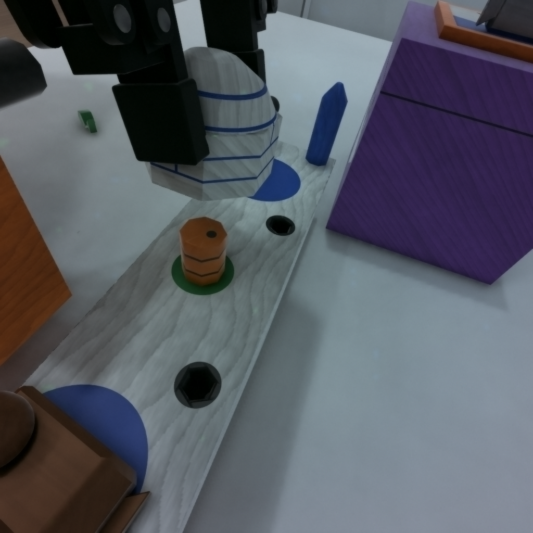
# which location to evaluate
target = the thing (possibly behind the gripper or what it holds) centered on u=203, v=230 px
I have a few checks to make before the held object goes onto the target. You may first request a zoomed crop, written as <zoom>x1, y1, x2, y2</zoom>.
<zoom>70, 10, 340, 280</zoom>
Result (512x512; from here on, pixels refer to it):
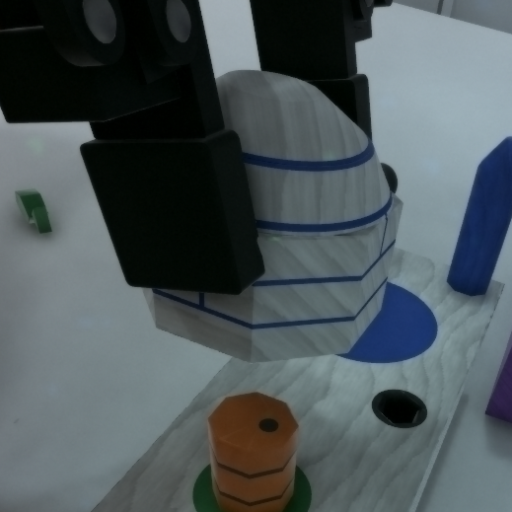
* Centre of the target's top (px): (253, 419)
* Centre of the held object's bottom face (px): (262, 294)
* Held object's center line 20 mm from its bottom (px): (269, 170)
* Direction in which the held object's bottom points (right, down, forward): [-0.18, 0.68, 0.71]
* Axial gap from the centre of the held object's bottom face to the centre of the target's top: 17.3 mm
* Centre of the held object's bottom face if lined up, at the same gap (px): (253, 339)
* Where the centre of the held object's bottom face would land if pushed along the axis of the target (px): (261, 373)
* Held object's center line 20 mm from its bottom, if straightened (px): (263, 173)
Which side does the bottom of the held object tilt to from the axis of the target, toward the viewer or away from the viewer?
Toward
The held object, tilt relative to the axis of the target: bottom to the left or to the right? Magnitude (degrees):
Left, 2.2 deg
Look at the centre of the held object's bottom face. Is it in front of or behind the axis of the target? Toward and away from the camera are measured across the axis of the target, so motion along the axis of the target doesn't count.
Behind
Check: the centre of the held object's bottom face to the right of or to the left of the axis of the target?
Right
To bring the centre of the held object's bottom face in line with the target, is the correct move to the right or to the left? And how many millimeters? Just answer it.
Left, 1.3 mm
